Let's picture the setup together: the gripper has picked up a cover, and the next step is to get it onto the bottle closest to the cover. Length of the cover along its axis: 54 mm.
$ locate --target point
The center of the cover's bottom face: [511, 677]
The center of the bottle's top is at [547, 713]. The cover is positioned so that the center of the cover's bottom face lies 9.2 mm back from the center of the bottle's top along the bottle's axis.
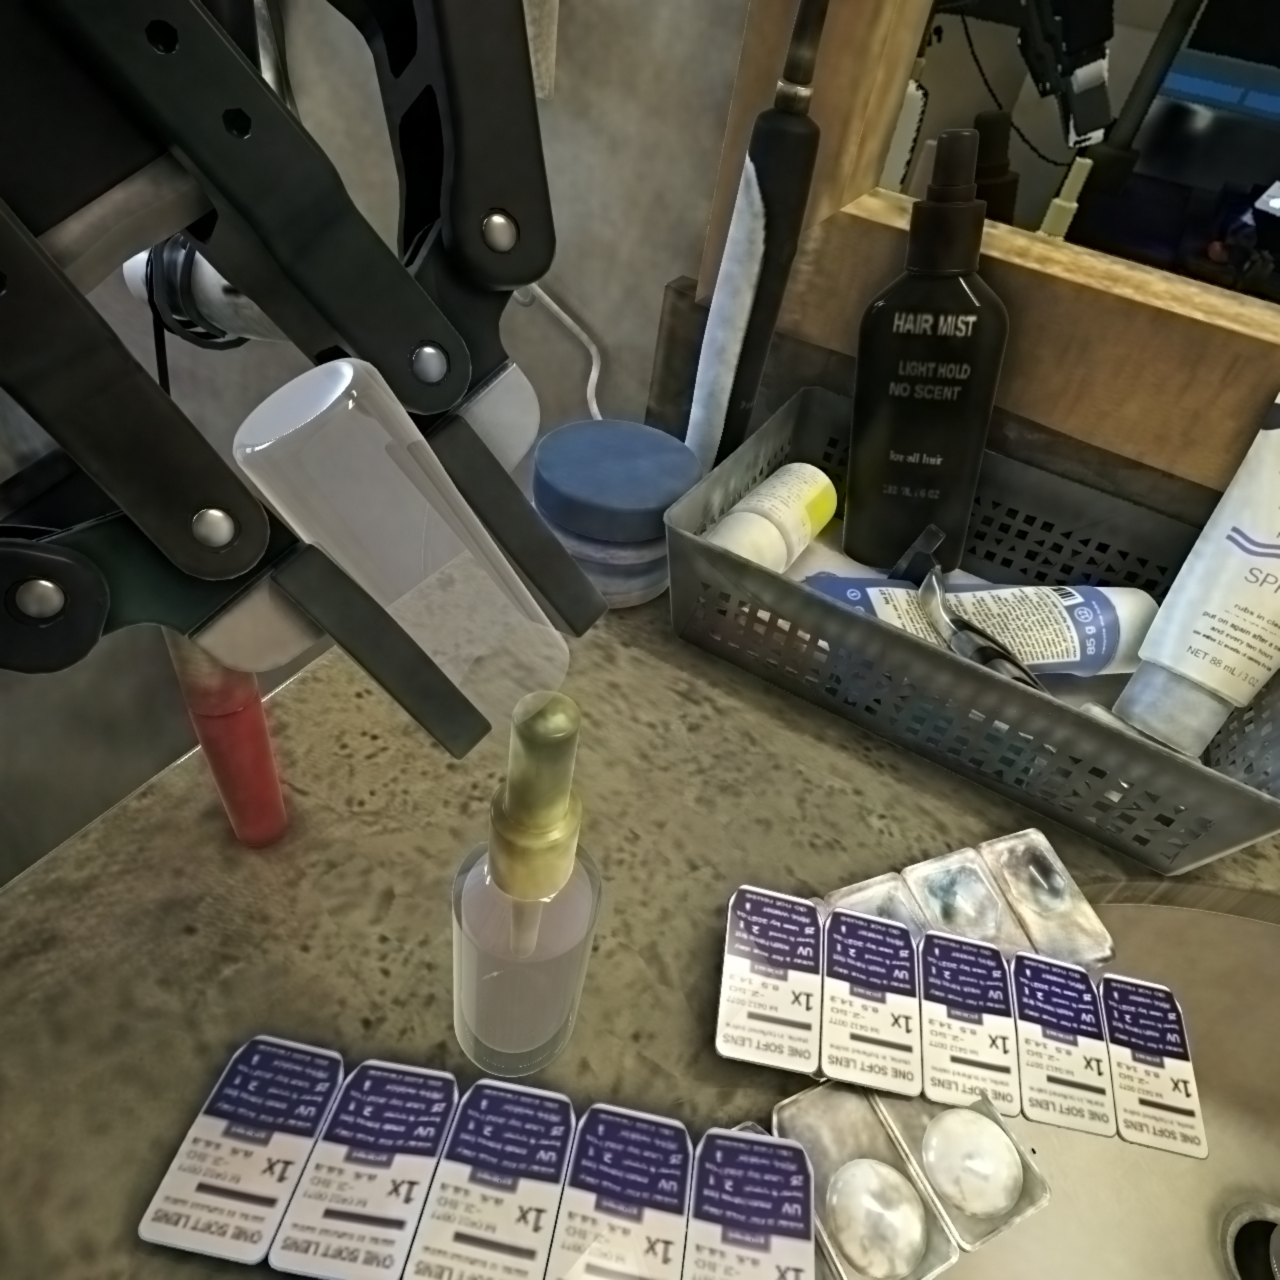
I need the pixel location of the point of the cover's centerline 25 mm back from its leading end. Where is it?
[427, 571]
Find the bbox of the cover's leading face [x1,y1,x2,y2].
[455, 628, 569, 731]
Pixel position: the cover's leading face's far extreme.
[514, 632]
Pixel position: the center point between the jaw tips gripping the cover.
[511, 669]
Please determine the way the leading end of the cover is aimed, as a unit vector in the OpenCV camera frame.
[0.38, 0.64, 0.67]
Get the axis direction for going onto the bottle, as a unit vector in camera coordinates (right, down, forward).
[-0.13, 0.72, 0.68]
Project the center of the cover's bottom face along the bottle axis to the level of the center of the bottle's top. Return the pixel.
[510, 714]
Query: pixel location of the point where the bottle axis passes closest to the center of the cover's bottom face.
[550, 676]
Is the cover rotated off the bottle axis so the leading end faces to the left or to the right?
right
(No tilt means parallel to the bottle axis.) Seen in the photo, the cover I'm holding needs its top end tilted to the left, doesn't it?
No
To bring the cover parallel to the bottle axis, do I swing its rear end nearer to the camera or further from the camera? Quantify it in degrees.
1° further
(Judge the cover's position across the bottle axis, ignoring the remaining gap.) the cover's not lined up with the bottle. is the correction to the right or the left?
to the right
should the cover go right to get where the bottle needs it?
yes
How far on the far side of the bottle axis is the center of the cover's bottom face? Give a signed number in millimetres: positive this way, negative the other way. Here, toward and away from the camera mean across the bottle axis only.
-0.8
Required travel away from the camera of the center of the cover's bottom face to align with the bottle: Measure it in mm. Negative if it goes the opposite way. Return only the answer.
0.8
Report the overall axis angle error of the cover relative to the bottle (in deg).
30
